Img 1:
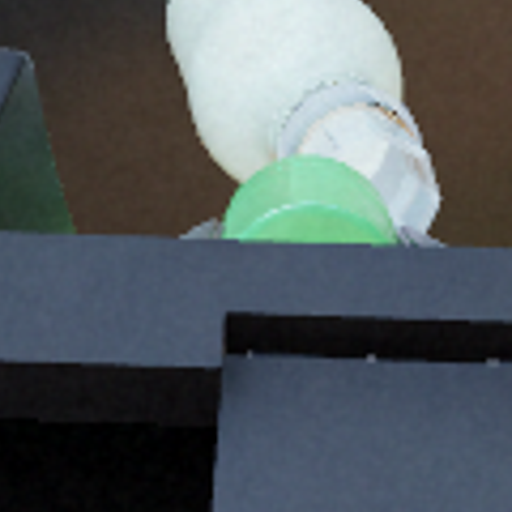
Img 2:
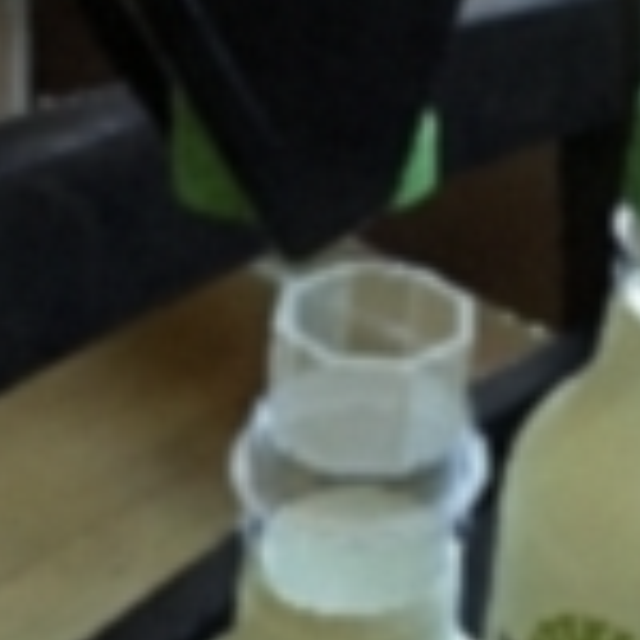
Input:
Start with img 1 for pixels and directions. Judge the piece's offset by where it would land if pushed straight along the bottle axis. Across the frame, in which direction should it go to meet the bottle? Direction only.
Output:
right
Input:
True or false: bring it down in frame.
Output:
False
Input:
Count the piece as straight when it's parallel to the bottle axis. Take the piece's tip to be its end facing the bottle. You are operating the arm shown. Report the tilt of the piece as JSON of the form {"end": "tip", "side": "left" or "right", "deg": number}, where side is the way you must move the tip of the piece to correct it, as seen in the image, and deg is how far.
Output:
{"end": "tip", "side": "left", "deg": 10}
